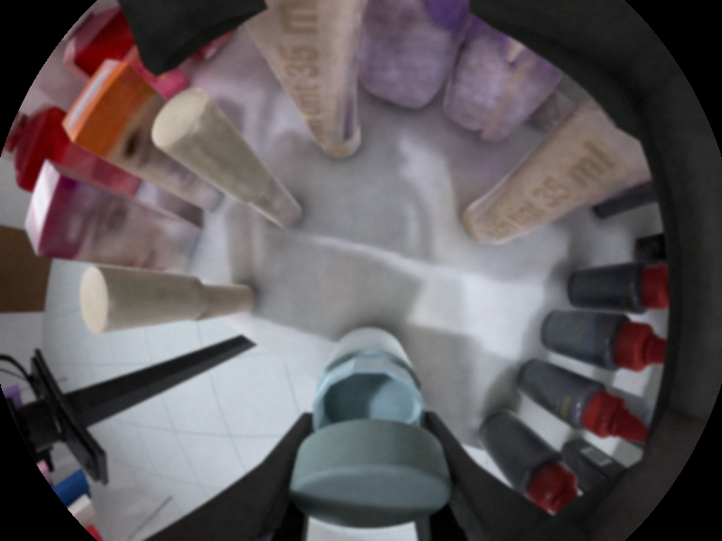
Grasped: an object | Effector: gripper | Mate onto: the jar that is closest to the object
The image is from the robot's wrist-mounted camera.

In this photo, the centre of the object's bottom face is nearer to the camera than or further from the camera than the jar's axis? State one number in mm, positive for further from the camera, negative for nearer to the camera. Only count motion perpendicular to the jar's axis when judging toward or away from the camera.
9.8
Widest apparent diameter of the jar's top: 113 px
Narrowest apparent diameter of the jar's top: 94 px

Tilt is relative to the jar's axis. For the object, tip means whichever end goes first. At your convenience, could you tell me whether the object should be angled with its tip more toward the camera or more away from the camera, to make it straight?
Away
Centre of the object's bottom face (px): (370, 461)
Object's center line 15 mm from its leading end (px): (371, 504)
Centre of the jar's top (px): (368, 419)

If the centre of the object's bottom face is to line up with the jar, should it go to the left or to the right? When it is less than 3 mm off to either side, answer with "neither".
neither

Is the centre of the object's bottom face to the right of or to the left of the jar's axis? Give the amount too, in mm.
Right, 0.5 mm
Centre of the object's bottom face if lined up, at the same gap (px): (368, 435)
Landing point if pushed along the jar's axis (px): (370, 444)

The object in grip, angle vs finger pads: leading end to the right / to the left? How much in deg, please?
Left, 1 degree
